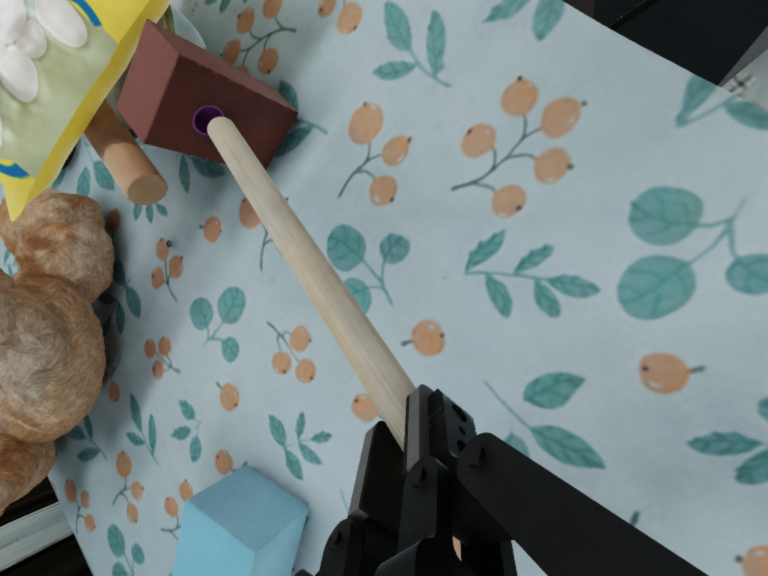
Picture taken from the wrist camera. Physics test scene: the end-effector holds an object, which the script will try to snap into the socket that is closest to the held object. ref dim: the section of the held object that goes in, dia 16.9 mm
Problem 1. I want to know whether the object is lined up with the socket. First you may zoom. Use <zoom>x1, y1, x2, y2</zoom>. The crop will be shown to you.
<zoom>160, 0, 330, 170</zoom>
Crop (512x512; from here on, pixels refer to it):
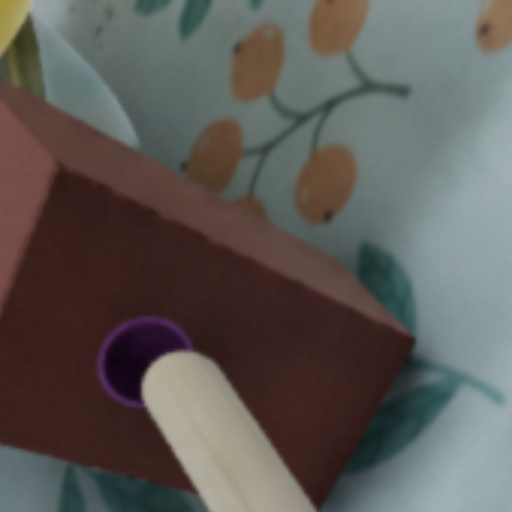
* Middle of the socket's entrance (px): (147, 363)
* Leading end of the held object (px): (184, 388)
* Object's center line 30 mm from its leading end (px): (235, 468)
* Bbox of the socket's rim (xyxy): [103, 322, 188, 402]
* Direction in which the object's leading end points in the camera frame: [-0.54, -0.72, 0.44]
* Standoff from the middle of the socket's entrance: 19.1 mm
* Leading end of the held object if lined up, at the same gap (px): (192, 415)
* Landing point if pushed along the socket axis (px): (138, 336)
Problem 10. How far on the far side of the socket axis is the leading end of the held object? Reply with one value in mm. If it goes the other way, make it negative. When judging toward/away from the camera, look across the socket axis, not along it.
-6.2
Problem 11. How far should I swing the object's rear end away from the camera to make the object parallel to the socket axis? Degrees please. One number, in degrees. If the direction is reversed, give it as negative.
9
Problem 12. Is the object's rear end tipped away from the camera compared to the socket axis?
No
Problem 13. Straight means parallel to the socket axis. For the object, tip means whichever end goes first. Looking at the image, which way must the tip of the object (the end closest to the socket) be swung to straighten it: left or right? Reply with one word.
left
